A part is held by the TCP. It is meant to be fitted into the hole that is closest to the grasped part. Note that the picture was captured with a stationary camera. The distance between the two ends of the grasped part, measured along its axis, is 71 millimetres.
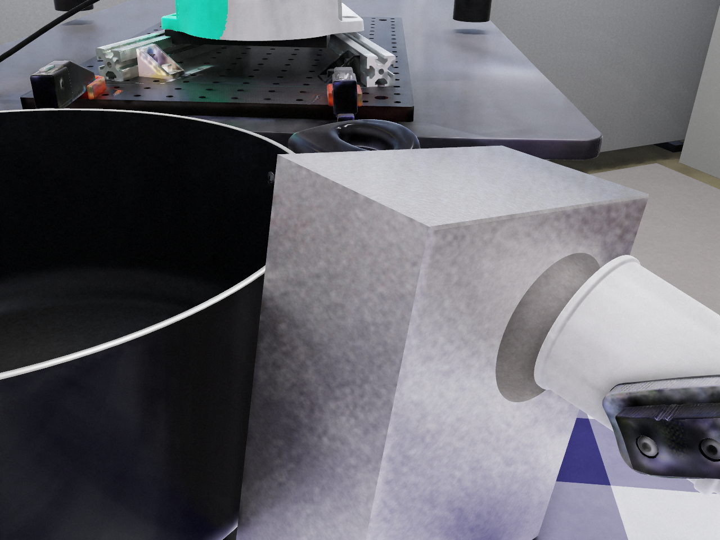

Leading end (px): x=585, y=321
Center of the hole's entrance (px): x=551, y=329
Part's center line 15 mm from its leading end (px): x=632, y=352
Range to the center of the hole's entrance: 20.1 cm
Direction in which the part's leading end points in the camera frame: [-0.66, -0.51, 0.55]
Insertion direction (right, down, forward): [-0.64, -0.38, 0.66]
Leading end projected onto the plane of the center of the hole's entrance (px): x=570, y=313
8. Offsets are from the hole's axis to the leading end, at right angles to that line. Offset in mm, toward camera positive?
-5.7 mm
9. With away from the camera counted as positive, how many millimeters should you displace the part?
-5.7 mm
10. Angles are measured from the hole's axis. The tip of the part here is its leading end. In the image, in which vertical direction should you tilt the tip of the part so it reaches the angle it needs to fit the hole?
Down
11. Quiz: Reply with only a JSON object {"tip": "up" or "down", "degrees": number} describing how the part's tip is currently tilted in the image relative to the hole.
{"tip": "up", "degrees": 7}
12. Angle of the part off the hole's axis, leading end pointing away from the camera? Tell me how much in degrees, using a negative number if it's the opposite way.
-7
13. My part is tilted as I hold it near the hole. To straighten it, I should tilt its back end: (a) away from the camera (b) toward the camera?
b
